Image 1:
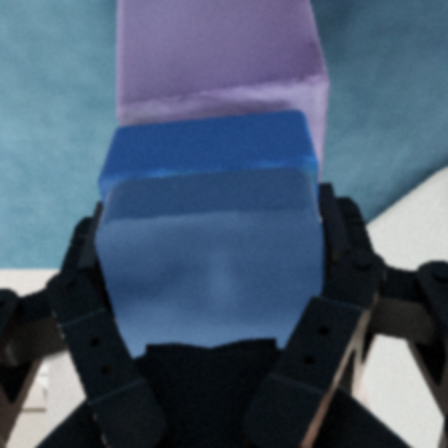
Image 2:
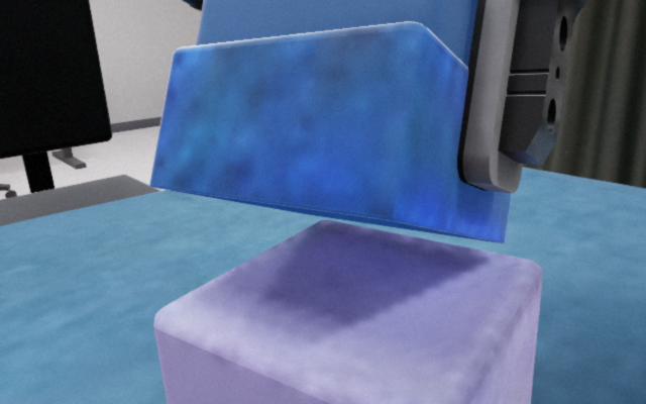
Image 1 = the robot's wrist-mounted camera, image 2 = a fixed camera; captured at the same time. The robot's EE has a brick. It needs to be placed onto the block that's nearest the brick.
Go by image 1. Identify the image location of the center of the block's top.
(230,164)

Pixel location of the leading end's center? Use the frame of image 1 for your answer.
(216,199)

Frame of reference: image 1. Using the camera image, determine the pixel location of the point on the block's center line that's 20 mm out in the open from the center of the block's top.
(235,209)

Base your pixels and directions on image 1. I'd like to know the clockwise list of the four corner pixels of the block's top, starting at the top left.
(116,116), (328,83), (319,201), (158,222)

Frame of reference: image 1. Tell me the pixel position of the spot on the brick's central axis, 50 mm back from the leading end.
(214,294)

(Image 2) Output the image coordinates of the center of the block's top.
(358,282)

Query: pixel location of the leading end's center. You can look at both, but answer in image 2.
(336,217)

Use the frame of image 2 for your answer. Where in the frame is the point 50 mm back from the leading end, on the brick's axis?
(368,14)

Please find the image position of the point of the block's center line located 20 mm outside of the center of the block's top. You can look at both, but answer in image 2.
(356,203)

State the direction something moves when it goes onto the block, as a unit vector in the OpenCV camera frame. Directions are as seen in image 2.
[0.04, 0.95, 0.31]

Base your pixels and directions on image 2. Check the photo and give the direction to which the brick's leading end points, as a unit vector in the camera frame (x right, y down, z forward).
[-0.16, 0.99, -0.04]

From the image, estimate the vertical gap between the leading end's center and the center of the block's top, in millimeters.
15.3 mm

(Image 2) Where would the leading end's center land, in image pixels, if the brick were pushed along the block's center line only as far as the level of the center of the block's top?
(338,274)

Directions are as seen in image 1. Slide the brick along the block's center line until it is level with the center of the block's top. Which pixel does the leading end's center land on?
(212,165)

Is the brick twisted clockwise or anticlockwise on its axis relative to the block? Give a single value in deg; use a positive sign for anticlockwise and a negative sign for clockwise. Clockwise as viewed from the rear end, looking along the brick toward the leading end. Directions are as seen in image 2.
-2

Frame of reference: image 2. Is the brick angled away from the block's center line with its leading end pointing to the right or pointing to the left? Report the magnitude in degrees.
left, 11 degrees

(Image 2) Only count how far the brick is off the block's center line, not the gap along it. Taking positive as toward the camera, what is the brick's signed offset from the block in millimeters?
-4.3 mm

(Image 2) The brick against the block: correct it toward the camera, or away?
toward the camera

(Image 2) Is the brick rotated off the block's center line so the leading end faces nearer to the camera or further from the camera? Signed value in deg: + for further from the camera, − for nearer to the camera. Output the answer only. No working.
-21

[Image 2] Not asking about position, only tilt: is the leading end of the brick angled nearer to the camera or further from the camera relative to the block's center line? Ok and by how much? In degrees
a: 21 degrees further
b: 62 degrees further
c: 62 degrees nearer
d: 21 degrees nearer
d
